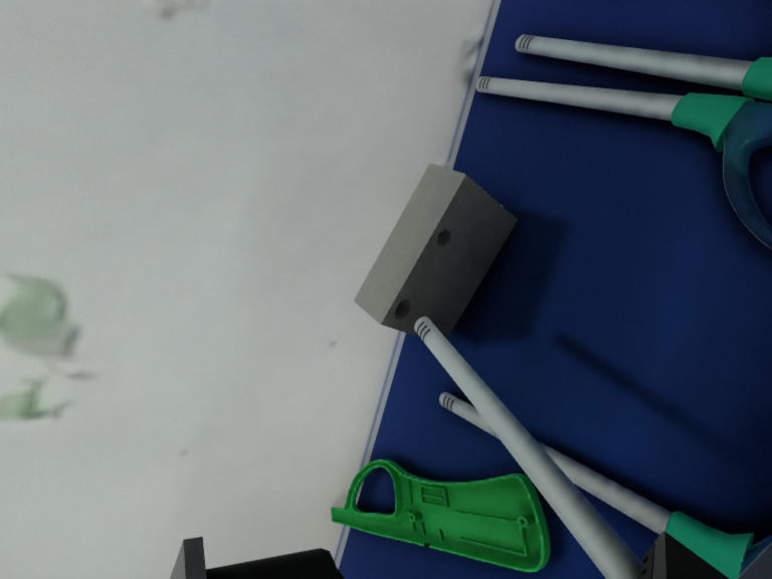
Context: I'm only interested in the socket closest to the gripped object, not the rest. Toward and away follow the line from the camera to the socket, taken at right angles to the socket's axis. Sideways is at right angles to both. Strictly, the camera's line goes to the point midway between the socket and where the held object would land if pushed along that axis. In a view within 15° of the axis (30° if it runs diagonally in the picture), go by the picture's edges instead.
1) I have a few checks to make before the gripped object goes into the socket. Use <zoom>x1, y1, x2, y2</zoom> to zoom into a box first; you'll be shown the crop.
<zoom>380, 270, 490, 380</zoom>
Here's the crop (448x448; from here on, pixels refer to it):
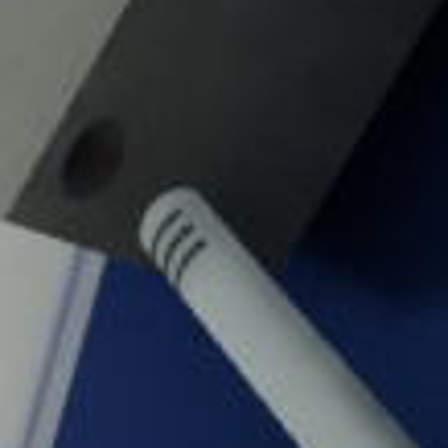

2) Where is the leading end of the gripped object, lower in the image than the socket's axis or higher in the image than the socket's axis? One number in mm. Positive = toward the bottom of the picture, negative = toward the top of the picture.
-0.1

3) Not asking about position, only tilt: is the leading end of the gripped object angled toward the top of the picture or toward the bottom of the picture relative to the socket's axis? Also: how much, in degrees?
Up, 7°

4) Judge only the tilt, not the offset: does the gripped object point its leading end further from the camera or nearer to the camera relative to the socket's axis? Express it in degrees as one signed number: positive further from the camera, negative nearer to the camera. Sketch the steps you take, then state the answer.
If it were straight, the gripped object would be seen about 50° from end-on
It's seen about 43° from end-on
Its tail end leans 50 - 43 = 7° nearer to the camera, so its leading end points further from the camera
Answer: +7

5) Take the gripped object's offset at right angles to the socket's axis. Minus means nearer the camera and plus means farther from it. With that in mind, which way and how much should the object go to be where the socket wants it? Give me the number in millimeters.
+5.5 mm

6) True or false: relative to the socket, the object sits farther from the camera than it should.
False
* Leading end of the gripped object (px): (167, 215)
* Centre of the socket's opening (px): (93, 159)
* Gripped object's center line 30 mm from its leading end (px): (326, 393)
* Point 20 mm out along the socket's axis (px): (206, 247)
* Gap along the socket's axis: 17.9 mm
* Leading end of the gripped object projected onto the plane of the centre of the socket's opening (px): (66, 137)
